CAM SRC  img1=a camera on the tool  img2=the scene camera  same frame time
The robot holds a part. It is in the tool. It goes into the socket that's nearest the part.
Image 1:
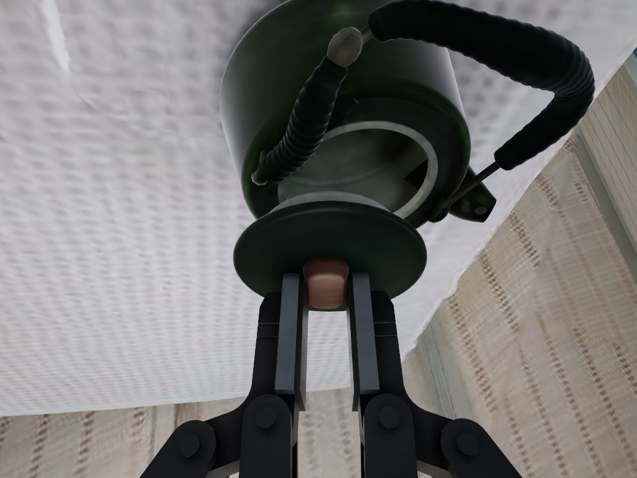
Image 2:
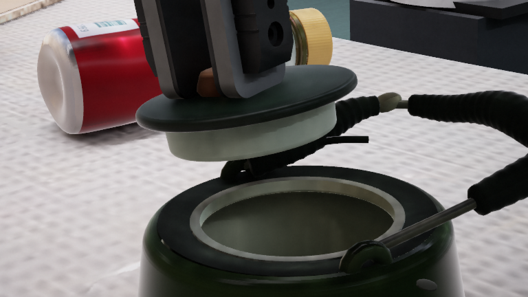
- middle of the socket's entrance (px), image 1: (358, 188)
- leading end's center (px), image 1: (329, 236)
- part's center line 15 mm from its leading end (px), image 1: (329, 274)
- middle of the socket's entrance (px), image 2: (297, 213)
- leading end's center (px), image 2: (253, 136)
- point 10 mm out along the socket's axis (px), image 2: (295, 180)
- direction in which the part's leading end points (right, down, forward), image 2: [0.17, 0.95, 0.25]
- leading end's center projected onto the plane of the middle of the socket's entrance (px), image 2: (256, 203)
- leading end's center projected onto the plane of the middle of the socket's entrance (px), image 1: (320, 193)
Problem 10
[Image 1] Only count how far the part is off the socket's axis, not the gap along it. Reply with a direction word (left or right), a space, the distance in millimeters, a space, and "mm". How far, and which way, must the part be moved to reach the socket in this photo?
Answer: right 14 mm
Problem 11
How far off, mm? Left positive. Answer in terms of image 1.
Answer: 14 mm
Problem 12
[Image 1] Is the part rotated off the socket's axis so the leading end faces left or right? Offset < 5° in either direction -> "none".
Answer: right
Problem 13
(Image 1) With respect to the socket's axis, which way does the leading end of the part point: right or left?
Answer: right
